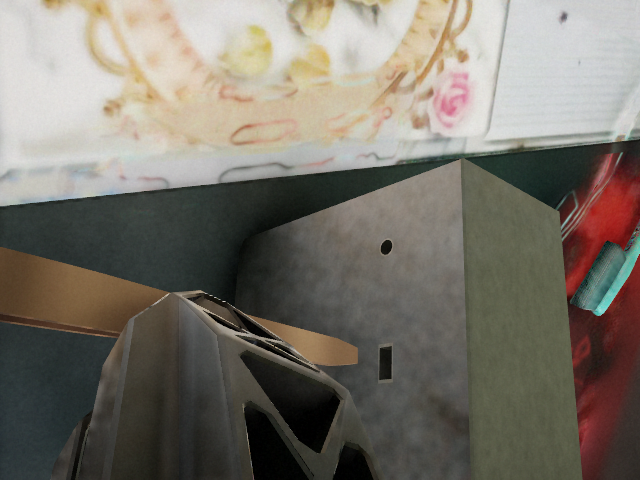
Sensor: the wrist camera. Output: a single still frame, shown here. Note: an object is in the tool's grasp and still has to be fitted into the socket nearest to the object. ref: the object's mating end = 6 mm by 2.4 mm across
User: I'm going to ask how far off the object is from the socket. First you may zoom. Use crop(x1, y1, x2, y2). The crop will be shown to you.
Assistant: crop(300, 290, 460, 450)
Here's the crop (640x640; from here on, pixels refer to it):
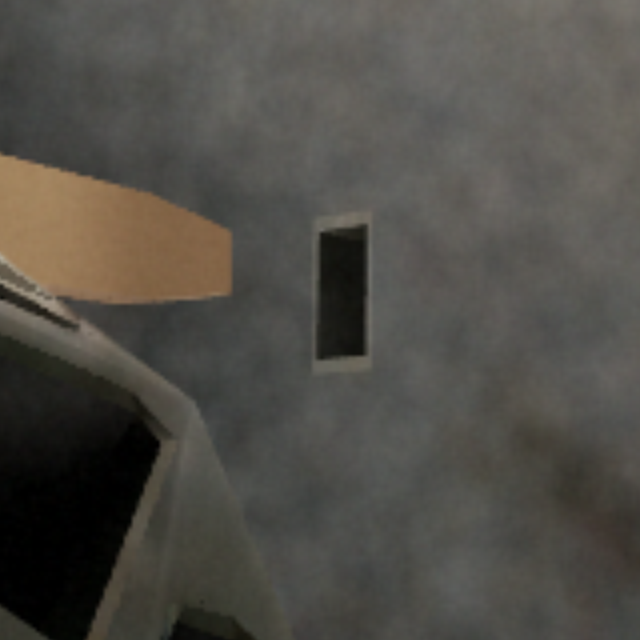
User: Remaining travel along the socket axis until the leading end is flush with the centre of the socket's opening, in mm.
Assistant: 12.9 mm
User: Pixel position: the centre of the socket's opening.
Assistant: [341, 292]
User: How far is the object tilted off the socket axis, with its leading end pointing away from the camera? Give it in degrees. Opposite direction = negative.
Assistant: -1
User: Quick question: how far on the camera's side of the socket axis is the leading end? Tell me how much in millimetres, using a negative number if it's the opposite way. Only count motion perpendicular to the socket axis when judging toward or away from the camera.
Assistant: 2.9
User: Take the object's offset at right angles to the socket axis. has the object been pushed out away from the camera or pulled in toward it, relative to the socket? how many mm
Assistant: pulled in toward the camera, 2.9 mm
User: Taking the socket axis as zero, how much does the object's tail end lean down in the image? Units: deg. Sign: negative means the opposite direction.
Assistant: 0
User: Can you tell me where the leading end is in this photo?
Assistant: [214, 265]
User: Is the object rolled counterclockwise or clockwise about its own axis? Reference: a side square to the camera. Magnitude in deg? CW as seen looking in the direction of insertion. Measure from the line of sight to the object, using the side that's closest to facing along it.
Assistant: Counterclockwise, 15°
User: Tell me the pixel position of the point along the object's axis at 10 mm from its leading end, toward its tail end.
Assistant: [68, 236]
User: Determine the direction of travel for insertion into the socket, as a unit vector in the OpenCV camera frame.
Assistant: [0.73, 0.26, 0.63]
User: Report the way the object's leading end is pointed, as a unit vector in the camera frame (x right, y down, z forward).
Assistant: [0.75, 0.25, 0.62]
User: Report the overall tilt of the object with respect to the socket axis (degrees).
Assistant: 1°
